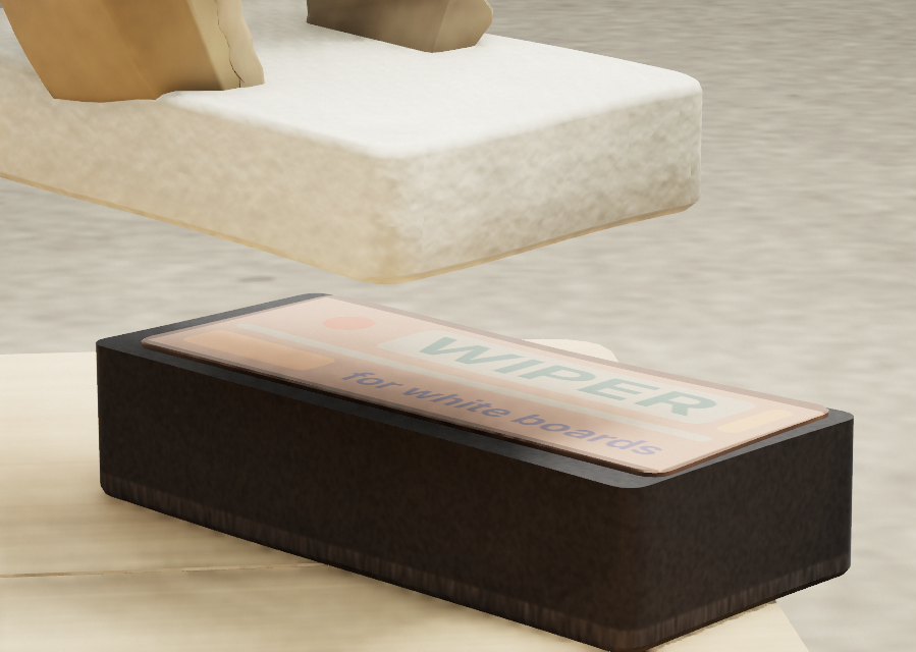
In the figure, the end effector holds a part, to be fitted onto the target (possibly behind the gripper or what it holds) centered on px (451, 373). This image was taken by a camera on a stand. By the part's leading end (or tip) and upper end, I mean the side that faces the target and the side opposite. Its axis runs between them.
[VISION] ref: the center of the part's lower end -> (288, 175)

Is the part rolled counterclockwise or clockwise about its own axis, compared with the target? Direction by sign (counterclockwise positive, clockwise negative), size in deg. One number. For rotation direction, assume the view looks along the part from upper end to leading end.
2
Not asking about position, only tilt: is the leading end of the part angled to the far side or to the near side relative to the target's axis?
Far side
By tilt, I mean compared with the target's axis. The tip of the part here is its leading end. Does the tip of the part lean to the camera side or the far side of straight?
It leans to the far side, by 3°.
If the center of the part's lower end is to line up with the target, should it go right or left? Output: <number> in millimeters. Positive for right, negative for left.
26.7
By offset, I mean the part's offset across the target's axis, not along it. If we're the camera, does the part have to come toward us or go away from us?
away from us
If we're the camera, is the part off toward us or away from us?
toward us
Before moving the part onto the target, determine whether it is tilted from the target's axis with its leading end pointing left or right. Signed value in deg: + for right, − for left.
-1
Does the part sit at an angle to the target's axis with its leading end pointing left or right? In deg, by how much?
1° left
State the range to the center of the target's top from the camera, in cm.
54.8 cm
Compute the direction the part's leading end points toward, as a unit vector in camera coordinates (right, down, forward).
[-0.03, 0.96, 0.29]
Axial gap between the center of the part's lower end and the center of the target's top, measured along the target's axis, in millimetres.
38.2 mm
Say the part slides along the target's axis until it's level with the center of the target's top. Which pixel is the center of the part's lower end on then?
(292, 404)
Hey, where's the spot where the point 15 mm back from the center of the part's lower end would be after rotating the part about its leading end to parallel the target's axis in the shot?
(287, 83)
